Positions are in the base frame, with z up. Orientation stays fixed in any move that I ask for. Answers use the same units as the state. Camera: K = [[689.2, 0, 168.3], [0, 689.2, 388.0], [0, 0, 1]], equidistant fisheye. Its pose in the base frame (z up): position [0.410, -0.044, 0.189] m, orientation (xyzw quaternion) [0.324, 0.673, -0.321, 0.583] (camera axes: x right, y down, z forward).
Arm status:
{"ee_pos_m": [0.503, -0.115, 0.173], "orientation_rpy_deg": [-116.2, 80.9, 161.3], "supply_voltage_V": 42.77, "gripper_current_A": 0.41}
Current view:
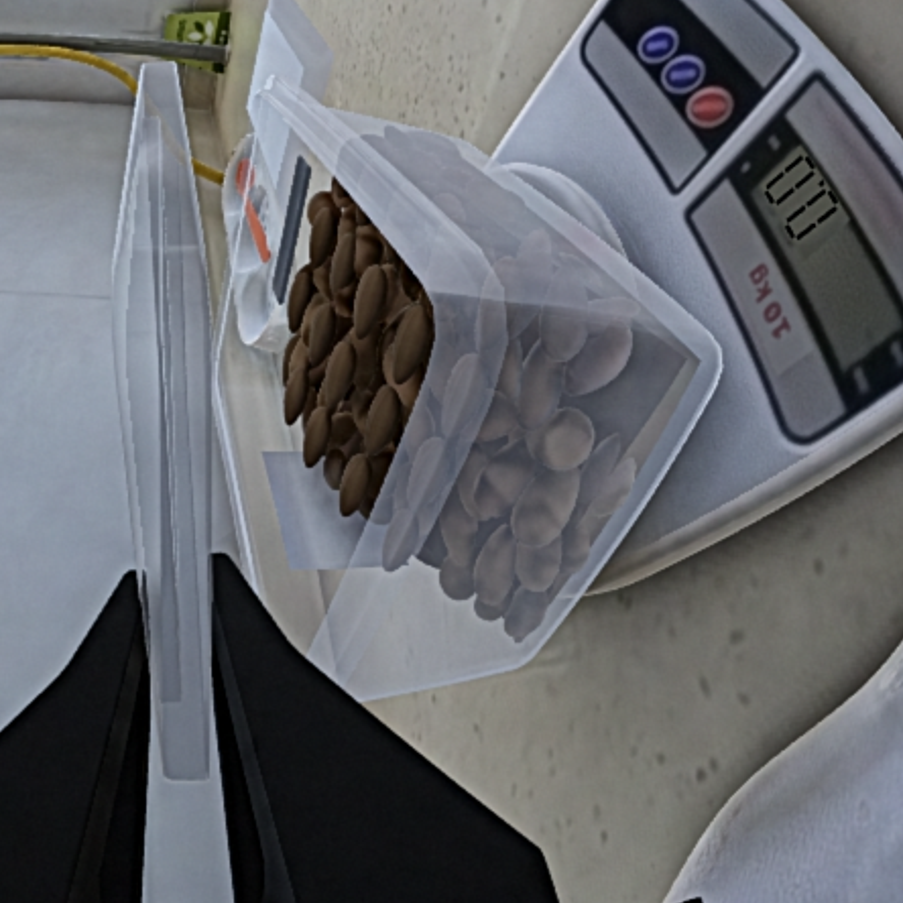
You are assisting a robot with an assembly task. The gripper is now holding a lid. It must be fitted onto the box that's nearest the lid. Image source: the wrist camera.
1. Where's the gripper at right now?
[0.503, -0.115, 0.173]
